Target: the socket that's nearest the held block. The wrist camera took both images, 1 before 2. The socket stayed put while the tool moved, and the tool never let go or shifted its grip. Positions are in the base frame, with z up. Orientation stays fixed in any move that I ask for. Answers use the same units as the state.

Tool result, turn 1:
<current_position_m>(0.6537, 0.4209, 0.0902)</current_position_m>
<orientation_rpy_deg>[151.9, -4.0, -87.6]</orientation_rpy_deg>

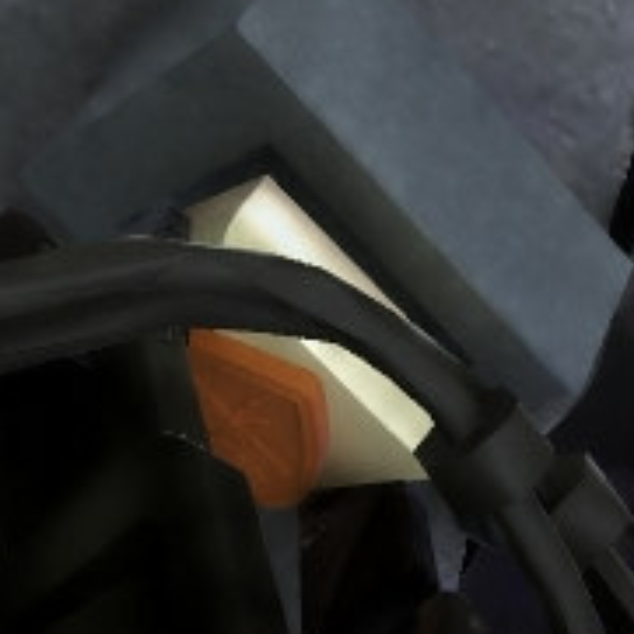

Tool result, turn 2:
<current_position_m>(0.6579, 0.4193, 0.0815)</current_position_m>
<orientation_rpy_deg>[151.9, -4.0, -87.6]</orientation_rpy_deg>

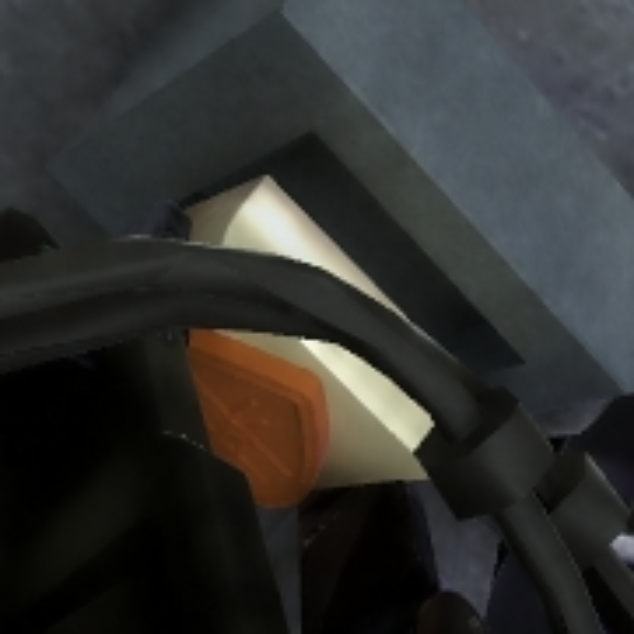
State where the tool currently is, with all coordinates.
(0.6579, 0.4193, 0.0815)
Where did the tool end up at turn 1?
(0.6537, 0.4209, 0.0902)
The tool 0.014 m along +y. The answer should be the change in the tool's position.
(0.0000, 0.0140, 0.0000)
